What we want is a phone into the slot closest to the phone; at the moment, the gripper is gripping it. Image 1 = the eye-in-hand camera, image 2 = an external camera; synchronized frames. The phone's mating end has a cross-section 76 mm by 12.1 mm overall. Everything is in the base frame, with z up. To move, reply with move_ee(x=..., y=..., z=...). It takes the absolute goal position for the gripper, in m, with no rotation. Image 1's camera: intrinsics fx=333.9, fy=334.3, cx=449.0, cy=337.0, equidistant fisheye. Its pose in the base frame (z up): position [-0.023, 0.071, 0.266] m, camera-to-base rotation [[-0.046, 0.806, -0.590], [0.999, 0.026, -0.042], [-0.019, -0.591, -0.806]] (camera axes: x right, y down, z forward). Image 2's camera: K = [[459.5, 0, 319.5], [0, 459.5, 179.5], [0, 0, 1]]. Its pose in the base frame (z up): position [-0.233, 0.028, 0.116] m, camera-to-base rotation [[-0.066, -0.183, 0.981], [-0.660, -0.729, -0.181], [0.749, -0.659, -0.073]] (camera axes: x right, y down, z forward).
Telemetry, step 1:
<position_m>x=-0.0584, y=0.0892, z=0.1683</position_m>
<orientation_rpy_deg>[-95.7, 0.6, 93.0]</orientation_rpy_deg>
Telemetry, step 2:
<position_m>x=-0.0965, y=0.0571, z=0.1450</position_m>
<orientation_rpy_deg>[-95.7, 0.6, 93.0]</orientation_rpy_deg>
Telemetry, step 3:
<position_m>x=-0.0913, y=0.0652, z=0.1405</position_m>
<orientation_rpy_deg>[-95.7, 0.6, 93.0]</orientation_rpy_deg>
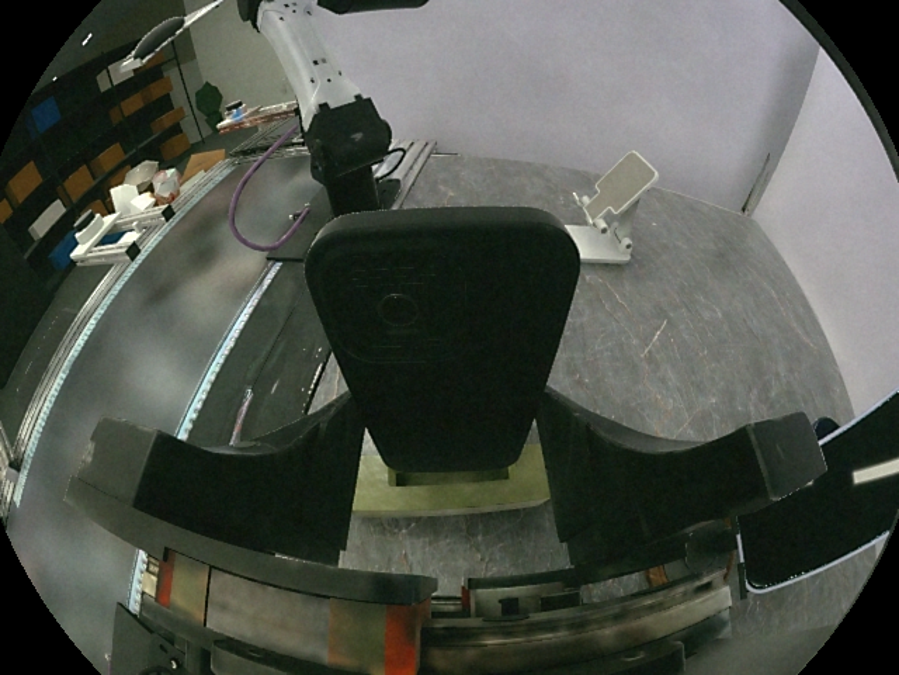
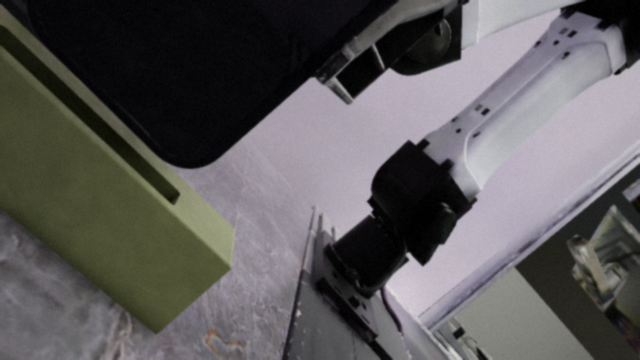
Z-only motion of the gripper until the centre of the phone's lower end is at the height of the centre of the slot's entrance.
move_ee(x=-0.0913, y=0.0652, z=0.1311)
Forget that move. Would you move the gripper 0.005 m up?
move_ee(x=-0.0913, y=0.0652, z=0.1455)
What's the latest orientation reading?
[-95.7, 0.6, 93.0]
